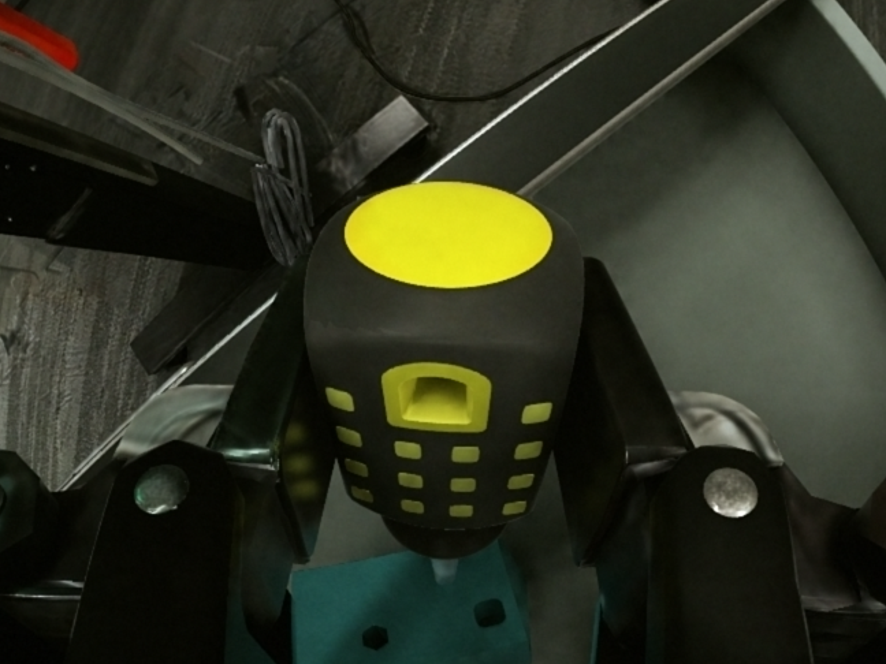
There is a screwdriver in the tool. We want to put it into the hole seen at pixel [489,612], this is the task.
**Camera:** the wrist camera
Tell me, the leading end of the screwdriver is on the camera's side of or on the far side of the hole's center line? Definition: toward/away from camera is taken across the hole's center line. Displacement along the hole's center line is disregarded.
Far side
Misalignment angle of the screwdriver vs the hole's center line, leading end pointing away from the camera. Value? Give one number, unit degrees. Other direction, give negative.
+8
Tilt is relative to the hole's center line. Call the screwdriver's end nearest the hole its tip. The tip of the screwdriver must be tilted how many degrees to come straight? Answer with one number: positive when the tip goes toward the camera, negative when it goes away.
+8°
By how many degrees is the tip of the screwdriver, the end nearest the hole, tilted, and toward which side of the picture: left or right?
8° to the left
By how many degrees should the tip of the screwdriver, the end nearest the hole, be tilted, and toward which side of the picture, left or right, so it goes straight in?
8° to the right
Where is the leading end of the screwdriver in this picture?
(444, 580)
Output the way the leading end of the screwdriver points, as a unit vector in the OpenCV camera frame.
[0.01, 0.80, 0.60]
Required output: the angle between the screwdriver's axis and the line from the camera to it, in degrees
21°
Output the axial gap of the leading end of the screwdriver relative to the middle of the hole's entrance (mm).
12.2 mm
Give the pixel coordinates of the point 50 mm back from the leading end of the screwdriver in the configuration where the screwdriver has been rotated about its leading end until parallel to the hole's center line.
(393, 454)
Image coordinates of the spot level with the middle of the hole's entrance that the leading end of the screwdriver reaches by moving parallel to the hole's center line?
(452, 599)
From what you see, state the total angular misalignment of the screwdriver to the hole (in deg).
12°
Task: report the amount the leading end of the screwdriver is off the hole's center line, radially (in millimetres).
10.6 mm
